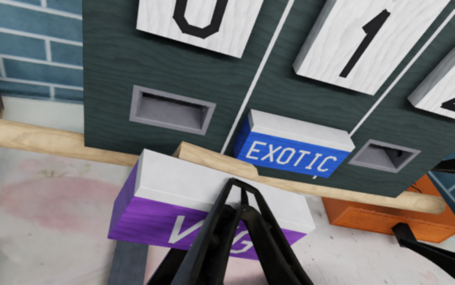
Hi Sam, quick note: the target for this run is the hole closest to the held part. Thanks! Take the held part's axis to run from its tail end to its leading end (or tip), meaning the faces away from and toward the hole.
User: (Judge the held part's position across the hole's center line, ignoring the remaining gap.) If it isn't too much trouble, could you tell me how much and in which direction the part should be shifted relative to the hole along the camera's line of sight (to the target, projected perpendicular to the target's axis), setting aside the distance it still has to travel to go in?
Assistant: 13.8 mm away from the camera

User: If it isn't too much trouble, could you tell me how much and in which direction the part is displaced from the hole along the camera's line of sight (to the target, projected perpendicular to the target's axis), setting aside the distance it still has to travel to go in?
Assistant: 13.8 mm toward the camera

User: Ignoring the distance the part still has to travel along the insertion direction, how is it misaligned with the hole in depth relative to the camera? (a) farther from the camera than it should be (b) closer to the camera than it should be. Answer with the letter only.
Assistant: b

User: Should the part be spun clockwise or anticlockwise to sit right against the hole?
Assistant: anticlockwise

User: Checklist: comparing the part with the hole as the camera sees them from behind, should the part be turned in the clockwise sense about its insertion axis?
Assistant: No

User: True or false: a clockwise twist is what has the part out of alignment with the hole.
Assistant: True

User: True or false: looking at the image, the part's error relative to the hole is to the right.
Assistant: True

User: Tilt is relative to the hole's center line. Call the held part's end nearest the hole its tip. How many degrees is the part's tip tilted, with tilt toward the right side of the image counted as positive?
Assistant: -3°

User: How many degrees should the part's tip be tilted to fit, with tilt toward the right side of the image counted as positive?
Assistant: 3°
